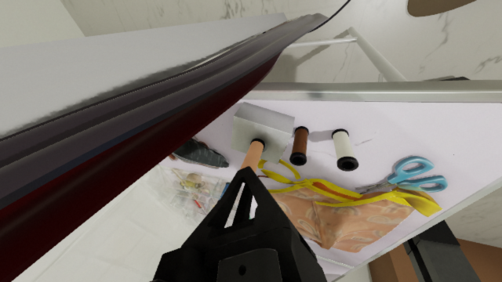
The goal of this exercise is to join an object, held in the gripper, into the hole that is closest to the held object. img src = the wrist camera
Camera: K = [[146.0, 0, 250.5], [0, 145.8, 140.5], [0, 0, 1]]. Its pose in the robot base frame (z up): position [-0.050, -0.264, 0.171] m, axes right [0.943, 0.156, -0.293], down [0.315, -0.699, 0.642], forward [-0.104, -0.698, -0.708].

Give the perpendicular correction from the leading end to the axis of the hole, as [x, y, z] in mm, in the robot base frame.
[1.3, -4.8, 0.0]
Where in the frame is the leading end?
(258, 143)
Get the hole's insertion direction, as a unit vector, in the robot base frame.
[0.00, 0.00, -1.00]
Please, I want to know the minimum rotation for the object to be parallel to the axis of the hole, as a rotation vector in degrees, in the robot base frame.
[0, -1, 0]
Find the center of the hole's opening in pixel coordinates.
(258, 146)
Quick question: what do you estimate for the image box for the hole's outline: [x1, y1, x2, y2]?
[250, 139, 267, 152]
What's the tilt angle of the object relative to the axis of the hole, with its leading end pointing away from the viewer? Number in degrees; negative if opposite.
0
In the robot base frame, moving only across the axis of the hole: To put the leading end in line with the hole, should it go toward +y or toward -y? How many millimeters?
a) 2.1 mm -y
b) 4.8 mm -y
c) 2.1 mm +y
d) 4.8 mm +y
b
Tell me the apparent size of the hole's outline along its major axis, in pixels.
18 px
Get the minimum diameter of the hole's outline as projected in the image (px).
12 px
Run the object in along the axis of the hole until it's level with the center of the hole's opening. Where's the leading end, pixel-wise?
(258, 143)
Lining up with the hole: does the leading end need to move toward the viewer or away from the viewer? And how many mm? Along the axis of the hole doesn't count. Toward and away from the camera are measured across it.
away, 4.7 mm
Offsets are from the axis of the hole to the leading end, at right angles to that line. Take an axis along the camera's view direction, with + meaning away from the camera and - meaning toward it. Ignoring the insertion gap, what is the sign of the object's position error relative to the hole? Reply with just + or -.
-
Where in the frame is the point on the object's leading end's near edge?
(260, 138)
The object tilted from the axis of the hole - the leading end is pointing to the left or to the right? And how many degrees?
left, 1 degree
